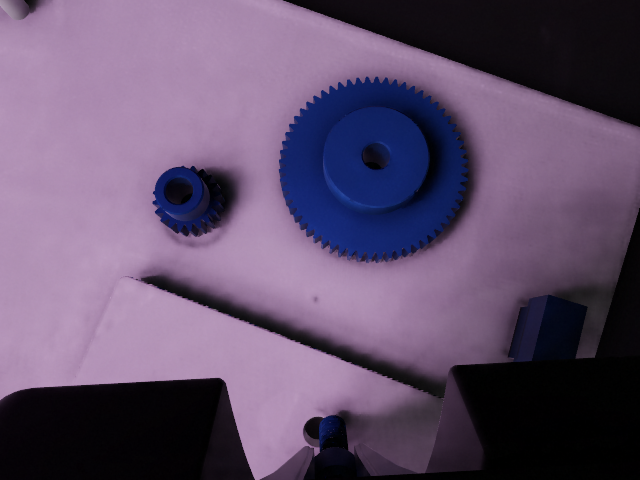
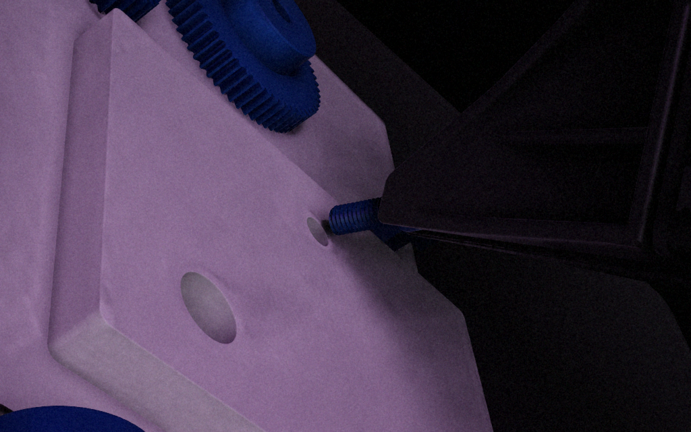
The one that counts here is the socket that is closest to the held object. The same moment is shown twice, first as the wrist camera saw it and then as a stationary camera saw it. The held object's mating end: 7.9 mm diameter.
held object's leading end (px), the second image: (336, 220)
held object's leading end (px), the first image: (332, 426)
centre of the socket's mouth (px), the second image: (318, 231)
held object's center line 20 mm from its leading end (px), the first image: (335, 467)
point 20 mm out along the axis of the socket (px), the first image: (317, 442)
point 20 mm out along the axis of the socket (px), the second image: (378, 190)
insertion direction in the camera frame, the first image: [0.00, 0.17, 0.99]
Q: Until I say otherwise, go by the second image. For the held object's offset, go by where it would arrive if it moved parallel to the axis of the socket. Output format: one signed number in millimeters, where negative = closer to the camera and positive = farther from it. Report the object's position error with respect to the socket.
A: 4.7
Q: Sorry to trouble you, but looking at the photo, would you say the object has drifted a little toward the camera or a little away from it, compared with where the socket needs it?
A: away
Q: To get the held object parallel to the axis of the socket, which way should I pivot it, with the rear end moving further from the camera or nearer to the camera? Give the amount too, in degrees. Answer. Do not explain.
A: further, 12°
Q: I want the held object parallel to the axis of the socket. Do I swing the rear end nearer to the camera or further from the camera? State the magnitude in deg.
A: further, 12°
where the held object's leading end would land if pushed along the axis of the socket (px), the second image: (324, 228)
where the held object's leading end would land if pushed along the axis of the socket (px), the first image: (332, 424)
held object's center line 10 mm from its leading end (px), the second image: (369, 214)
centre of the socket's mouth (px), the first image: (318, 431)
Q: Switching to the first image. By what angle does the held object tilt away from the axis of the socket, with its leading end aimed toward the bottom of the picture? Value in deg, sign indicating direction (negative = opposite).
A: -23
